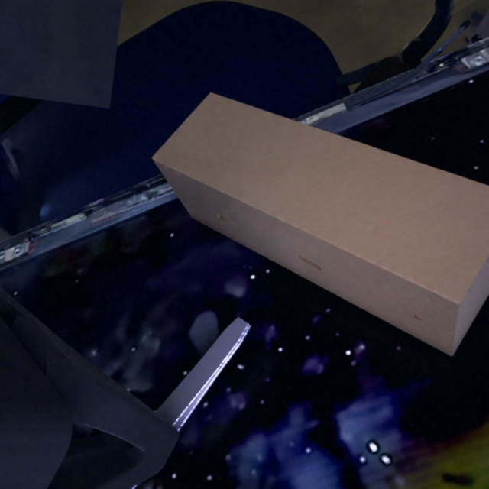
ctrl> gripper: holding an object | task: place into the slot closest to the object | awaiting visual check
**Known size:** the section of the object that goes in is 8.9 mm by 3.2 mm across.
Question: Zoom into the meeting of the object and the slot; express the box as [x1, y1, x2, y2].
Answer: [170, 160, 410, 400]
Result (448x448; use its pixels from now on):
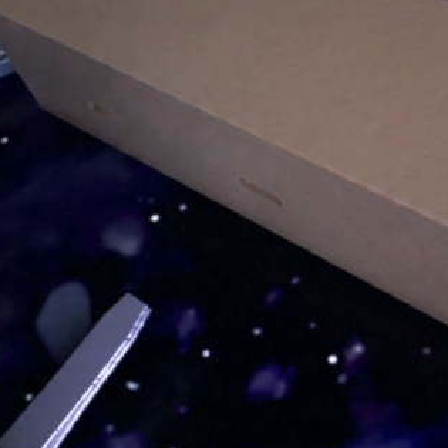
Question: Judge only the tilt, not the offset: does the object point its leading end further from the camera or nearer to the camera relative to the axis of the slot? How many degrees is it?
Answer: 4 degrees nearer
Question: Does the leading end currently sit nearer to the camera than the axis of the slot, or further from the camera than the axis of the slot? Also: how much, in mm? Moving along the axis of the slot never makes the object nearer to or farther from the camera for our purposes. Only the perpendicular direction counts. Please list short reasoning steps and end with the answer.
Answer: Leading end at (139, 301), slot at (260, 192)
Gap along the axis ≈ 30.0 mm
Pushed straight in, it lands at (229, 179)
Its miss has a component of 8.5 px further from the camera
Scale that way ≈ 1.61 px/mm
Offset = 8.5 / 1.61 = 5.3 mm
So: 5.3 mm further
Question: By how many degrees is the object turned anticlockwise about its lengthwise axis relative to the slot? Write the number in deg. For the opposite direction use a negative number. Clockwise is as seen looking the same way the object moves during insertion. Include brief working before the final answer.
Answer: Across its leading end, its midline runs from (129, 294) to (150, 308)
Matched to the slot, that would run from (127, 292) to (151, 309)
So it's rolled about 10° anticlockwise
So: 10
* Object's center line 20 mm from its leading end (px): (73, 387)
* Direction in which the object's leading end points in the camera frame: [0.61, -0.77, 0.20]
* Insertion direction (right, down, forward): [0.59, -0.76, 0.27]
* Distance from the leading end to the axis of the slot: 8.2 mm
